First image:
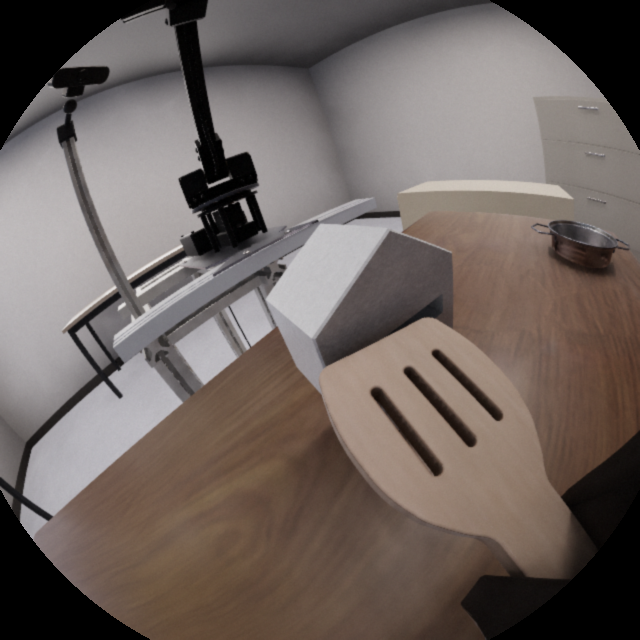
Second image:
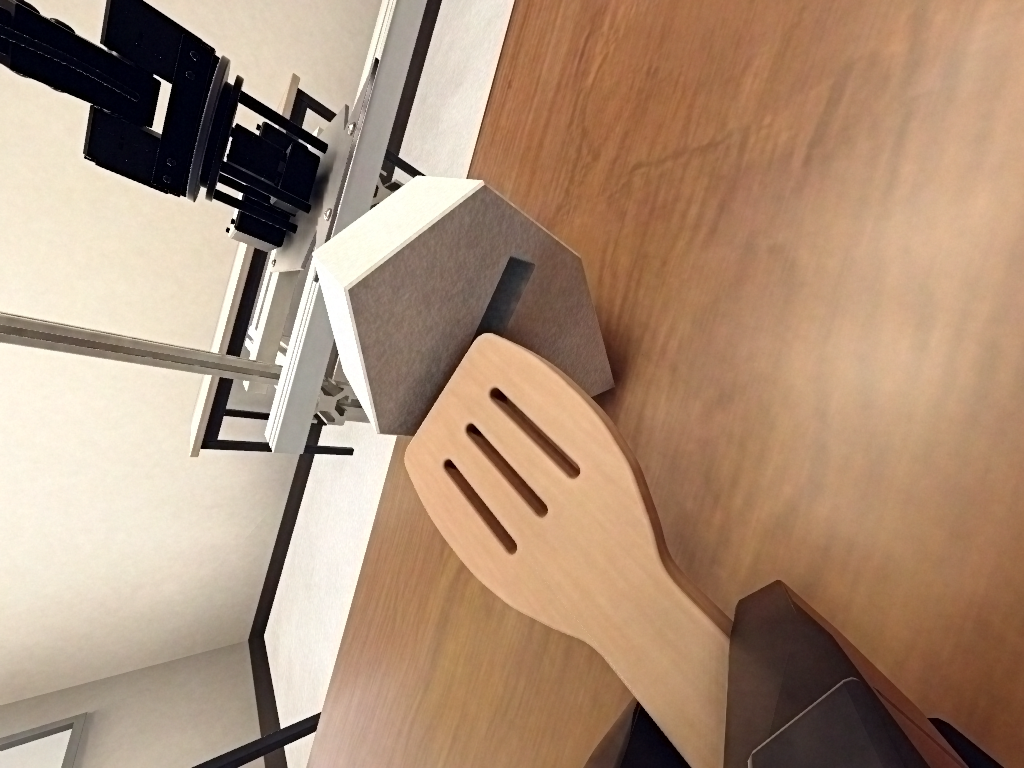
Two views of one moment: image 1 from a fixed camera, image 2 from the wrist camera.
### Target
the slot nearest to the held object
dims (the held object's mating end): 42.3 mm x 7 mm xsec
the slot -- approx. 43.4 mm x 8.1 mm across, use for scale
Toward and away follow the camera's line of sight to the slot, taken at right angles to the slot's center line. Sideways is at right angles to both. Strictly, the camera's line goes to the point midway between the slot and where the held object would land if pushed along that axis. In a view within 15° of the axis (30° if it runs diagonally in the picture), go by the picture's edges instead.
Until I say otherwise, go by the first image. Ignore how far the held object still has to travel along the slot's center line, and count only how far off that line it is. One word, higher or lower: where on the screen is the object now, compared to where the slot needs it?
lower
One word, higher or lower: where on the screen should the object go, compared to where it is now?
higher
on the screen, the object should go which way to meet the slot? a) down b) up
b
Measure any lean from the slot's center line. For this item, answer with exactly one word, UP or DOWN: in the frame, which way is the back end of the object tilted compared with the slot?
DOWN
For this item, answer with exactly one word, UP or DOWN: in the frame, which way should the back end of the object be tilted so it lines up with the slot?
UP
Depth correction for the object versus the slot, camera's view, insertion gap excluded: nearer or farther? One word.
farther
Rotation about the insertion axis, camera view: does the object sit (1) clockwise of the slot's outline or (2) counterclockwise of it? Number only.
1
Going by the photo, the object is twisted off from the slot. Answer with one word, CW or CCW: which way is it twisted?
CW
